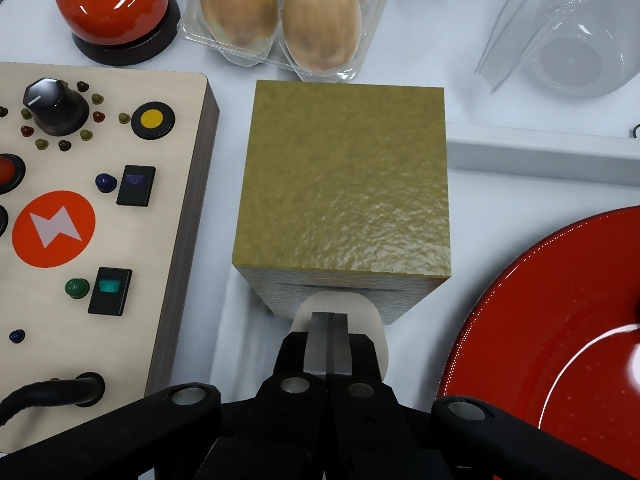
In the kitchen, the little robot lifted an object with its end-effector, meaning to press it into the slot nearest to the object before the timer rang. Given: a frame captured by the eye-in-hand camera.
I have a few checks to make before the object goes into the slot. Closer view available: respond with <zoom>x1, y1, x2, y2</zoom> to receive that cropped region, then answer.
<zoom>230, 180, 420, 370</zoom>
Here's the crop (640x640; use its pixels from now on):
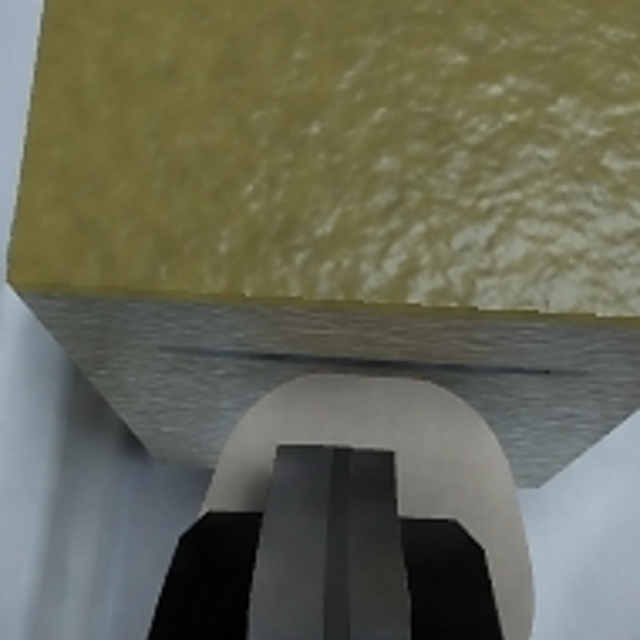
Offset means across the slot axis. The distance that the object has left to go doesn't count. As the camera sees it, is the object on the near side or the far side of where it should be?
the far side
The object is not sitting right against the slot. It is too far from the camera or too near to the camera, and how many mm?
Too far from the camera, by 5.8 mm.
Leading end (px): x=370, y=377
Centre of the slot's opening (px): x=371, y=363
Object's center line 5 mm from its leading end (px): x=367, y=429
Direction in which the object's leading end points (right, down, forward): [0.07, -0.94, 0.32]
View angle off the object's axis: 78°
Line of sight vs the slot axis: 78°
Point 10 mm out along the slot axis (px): x=366, y=473
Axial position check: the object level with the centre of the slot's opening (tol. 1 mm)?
Yes
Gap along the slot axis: 0.1 mm
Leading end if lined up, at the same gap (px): x=371, y=365
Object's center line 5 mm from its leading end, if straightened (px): x=368, y=429
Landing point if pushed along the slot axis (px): x=371, y=376
